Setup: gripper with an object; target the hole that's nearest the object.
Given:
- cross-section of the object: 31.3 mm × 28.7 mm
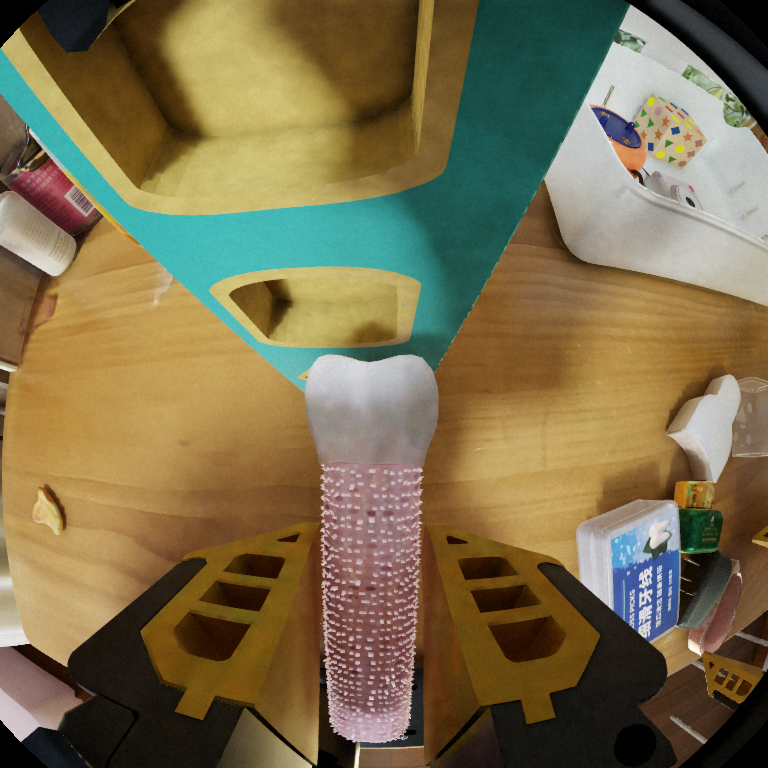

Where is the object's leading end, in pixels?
(375, 365)
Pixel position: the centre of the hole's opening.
(322, 317)
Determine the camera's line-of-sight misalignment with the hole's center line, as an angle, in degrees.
68
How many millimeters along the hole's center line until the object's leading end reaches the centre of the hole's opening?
6.9 mm
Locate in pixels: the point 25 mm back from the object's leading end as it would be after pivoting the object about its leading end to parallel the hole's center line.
(375, 469)
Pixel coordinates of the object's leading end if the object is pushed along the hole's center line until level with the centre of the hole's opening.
(376, 338)
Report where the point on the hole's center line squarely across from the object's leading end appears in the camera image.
(320, 348)
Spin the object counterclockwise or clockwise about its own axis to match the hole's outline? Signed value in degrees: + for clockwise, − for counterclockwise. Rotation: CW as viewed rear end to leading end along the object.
4
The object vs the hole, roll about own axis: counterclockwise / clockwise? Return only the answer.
Counterclockwise
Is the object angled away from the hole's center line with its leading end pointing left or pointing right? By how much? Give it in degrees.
1° right
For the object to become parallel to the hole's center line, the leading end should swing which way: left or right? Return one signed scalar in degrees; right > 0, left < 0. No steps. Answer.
-1
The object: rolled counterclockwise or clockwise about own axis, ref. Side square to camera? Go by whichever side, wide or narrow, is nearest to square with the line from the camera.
Counterclockwise
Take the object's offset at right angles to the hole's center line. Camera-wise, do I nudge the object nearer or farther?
nearer
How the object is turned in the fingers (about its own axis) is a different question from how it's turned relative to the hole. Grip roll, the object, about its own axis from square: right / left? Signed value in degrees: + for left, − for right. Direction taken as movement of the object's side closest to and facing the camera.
5
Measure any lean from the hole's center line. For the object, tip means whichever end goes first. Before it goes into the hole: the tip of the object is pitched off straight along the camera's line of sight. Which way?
Toward the lens
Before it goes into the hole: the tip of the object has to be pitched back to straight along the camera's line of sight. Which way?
Away from the lens
